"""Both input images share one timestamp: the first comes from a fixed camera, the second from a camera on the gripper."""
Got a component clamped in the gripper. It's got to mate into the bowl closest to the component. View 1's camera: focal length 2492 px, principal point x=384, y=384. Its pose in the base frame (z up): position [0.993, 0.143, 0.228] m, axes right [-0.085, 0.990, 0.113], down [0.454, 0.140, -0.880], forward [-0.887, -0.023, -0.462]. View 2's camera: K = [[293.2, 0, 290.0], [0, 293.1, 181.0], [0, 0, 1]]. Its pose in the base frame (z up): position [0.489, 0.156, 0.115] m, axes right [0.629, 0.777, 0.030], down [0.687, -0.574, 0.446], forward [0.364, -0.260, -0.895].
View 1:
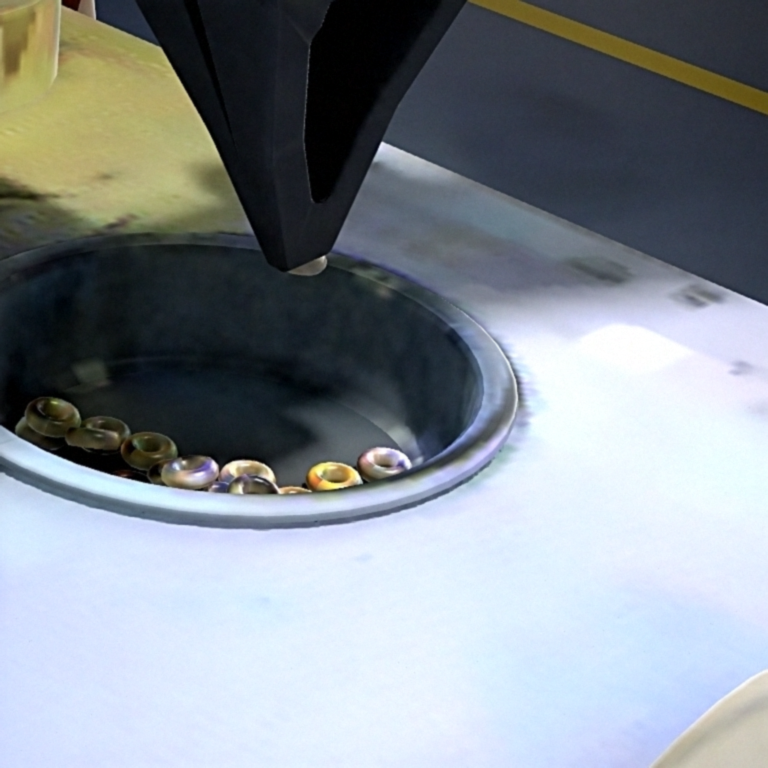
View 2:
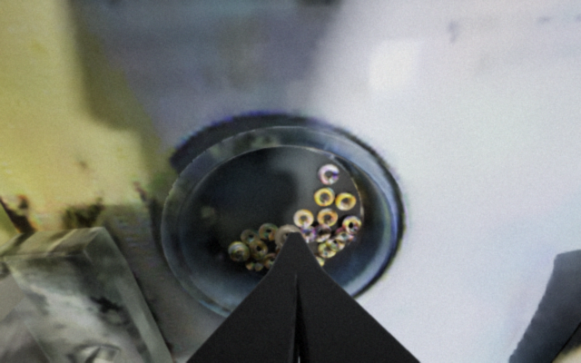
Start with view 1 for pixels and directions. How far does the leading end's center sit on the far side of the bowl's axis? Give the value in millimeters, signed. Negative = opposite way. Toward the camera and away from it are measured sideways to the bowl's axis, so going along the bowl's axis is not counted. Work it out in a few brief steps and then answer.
View 1: leading end at x=296, y=266, bowl at x=220, y=357
View 2: leading end at x=288, y=235, bowl at x=286, y=247
Let g be the gap along the axis, d the offset away from view 1's camera, and s the offset to the right in view 1
s ≈ 13.1 mm
In view 1 it looks 19.2 mm out along the axis: 0.89 g + 0.46 d - 0.01 s = 19.2
In view 2 it looks -4.7 mm out along the axis: 0.63 g - 0.57 d - 0.53 s = -4.7
Solving: g = 15.1 mm, d = 12.8 mm
=> 12.8

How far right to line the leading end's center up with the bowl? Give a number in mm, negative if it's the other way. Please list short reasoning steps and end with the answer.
Leading end at x=296, y=266, bowl at x=220, y=357
Gap along the axis ≈ 15.1 mm
Pushed straight in, it lands at x=289, y=334
Its miss has a component of 66.4 px right
Scale that way ≈ 5.05 px/mm
Offset = 66.4 / 5.05 = 13.1 mm
=> -13.1

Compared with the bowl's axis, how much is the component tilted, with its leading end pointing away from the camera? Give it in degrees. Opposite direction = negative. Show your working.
Leading end at x=296, y=266
10 mm back along its center line: x=306, y=219
If it were straight, that would be at x=301, y=220
The difference has a component of 2.2 px away from the camera
At about 2.08 px/mm, that's 2.2 / 2.08 = 1.1 mm
Its rear end leans asin(1.1 / 10) = 6° that way, so its leading end points toward the camera
=> -6

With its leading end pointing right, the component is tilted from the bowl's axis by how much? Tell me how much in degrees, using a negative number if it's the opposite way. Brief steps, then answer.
Leading end at x=296, y=266
10 mm back along its center line: x=306, y=219
If it were straight, that would be at x=301, y=220
The difference has a component of 4.3 px right
At about 5.1 px/mm, that's 4.3 / 5.1 = 0.8 mm
Its rear end leans asin(0.8 / 10) = 5° that way, so its leading end points left
=> -5

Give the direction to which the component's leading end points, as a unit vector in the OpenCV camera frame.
[-0.20, 0.91, 0.36]

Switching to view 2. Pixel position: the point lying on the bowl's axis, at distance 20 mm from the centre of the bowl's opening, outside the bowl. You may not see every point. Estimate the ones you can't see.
x=287, y=278

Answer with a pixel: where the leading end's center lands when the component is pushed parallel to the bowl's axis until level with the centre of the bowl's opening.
x=287, y=215
